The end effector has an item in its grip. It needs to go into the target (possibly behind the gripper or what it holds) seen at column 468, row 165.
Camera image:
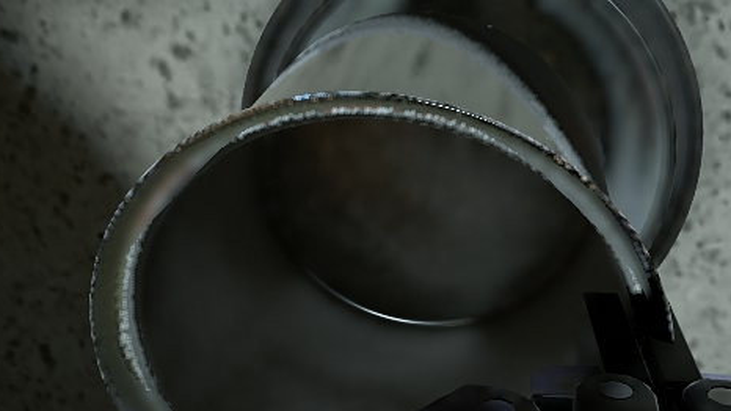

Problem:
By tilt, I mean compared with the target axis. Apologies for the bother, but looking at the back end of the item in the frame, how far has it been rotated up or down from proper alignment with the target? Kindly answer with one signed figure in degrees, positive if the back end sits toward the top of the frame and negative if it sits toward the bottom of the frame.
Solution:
-10.4°
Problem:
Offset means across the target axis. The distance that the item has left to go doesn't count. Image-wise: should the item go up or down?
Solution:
Up
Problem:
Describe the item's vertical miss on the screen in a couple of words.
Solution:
Too far down
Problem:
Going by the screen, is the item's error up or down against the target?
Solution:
The error is down on the screen.
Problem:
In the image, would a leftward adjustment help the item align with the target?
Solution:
No
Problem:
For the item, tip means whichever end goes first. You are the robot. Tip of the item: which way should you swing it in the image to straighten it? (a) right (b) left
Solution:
b
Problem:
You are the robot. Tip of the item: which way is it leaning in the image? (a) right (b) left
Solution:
a
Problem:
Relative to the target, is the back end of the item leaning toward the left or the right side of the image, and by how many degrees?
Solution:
Toward the left side, 2.8 degrees
